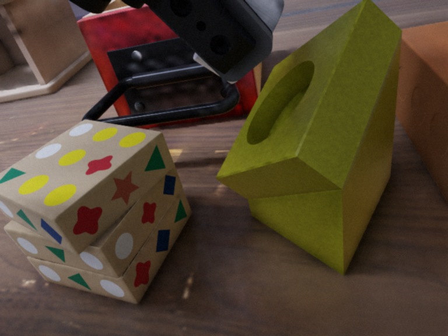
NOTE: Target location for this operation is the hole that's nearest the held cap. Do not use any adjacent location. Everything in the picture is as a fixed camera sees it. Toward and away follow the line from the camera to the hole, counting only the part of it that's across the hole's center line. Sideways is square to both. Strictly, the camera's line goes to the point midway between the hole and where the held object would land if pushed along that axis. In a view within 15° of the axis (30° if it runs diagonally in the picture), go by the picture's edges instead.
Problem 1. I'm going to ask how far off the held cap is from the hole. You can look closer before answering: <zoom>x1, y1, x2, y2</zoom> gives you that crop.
<zoom>170, 0, 380, 210</zoom>
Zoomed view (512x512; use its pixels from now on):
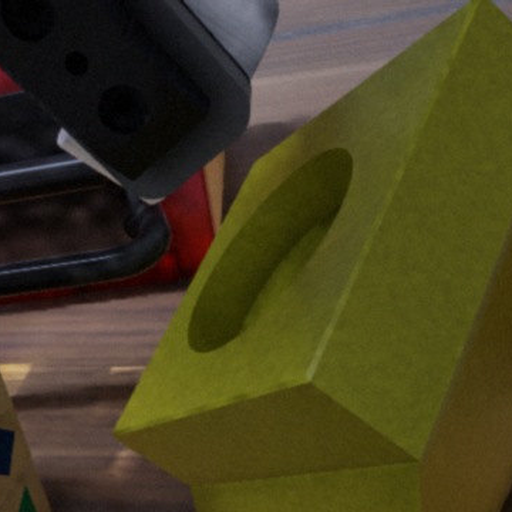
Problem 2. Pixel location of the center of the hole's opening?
(263, 251)
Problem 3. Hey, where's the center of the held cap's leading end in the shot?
(209, 106)
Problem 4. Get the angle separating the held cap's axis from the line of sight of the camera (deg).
79.9
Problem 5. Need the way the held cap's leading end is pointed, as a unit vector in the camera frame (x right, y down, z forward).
[0.84, 0.46, 0.28]
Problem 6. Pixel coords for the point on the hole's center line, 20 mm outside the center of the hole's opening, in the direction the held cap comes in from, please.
(173, 182)
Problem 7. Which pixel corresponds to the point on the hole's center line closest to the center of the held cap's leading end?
(161, 172)
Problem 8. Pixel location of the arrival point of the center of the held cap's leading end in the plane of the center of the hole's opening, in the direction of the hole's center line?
(311, 189)
